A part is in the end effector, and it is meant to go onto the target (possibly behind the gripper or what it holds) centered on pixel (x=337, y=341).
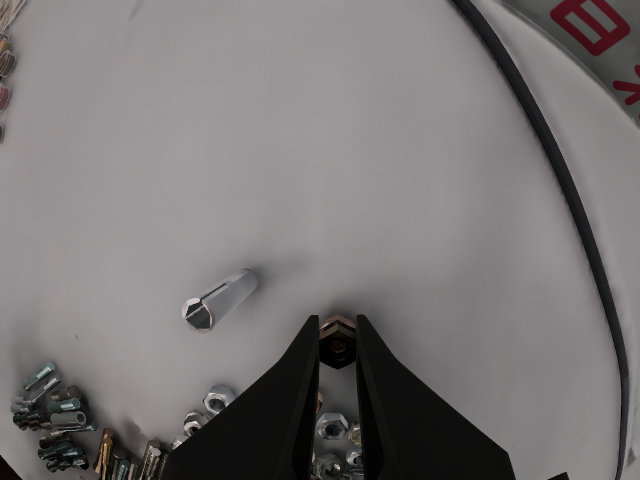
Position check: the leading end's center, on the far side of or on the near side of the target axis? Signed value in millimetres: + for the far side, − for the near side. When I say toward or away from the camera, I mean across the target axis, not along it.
0.4
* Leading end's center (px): (337, 343)
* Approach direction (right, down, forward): [0.05, -0.08, 1.00]
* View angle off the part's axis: 24.9 degrees
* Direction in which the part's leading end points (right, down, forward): [0.05, -0.08, 1.00]
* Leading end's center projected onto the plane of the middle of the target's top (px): (337, 342)
